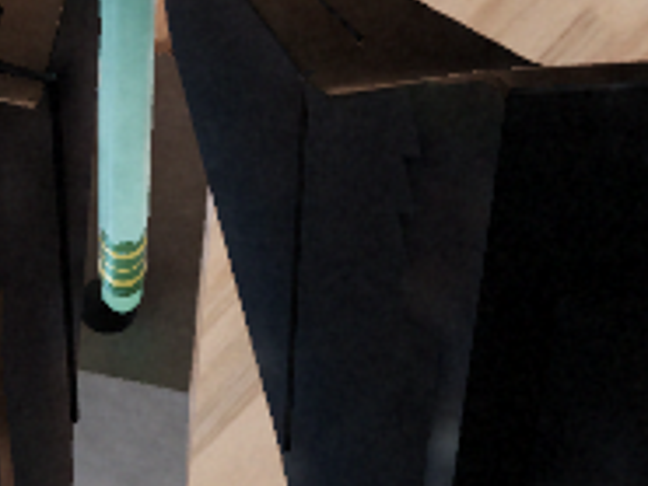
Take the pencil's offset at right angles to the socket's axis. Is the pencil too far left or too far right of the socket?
right
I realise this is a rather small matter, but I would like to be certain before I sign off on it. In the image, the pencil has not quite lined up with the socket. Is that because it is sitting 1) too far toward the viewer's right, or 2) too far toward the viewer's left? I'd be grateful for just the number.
1
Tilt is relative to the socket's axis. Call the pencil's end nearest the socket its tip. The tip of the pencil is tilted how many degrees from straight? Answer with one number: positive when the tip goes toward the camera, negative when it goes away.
-9°
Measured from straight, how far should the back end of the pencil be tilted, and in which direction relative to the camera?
9°, away from the camera
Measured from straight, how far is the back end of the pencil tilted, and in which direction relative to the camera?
9°, toward the camera
